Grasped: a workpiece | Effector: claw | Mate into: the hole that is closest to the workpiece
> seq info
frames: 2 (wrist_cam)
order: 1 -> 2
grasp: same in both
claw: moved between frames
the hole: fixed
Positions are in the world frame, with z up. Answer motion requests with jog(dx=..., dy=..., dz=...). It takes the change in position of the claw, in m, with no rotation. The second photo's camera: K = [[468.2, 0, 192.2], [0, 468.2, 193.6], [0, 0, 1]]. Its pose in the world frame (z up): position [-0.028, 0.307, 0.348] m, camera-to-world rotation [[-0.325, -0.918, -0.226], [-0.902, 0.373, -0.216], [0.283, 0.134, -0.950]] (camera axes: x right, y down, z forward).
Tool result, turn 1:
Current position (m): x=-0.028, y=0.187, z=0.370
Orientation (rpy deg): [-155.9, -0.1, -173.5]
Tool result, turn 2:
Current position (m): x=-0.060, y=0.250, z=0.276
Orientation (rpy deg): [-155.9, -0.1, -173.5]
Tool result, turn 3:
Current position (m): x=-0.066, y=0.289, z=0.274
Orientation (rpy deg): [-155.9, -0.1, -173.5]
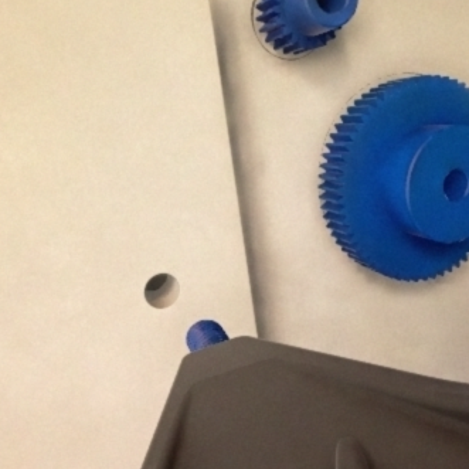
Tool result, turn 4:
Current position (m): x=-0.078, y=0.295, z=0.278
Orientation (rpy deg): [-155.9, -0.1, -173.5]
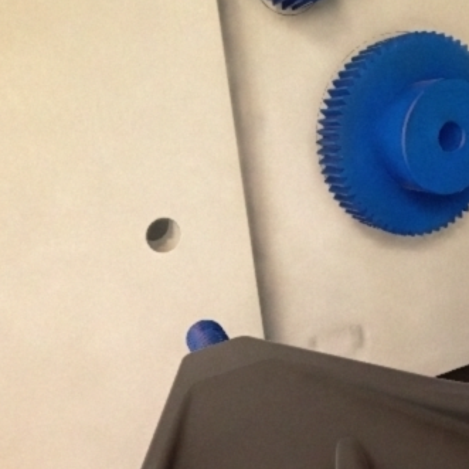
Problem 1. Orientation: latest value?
[-155.9, -0.1, -173.5]
